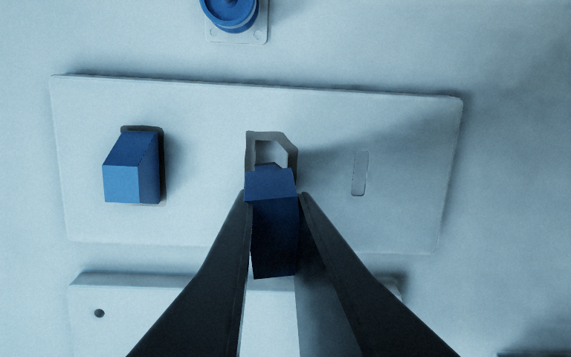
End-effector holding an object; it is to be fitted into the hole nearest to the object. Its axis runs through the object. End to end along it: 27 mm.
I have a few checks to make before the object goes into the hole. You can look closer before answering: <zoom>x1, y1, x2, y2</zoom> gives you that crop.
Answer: <zoom>170, 80, 350, 260</zoom>
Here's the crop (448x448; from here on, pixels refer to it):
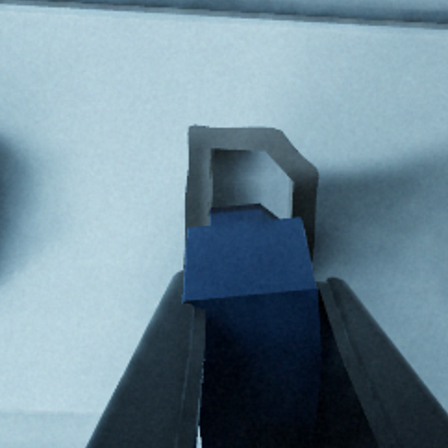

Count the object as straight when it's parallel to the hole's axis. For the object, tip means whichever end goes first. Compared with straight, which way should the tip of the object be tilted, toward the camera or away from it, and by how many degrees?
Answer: Away from the camera, 7.2°
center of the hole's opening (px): [249, 226]
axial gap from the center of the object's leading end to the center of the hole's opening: 0.004 m

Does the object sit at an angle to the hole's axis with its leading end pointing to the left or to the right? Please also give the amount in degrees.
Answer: left, 2.3°

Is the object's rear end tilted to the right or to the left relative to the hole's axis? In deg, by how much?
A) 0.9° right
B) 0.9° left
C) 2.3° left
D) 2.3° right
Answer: D
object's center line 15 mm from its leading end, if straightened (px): [249, 316]
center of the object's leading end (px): [250, 270]

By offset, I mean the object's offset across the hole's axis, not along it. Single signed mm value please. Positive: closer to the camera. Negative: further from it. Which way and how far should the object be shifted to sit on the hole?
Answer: 4

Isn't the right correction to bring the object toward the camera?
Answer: Yes
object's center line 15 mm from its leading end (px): [255, 333]
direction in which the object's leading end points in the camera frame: [-0.07, -0.41, 0.91]
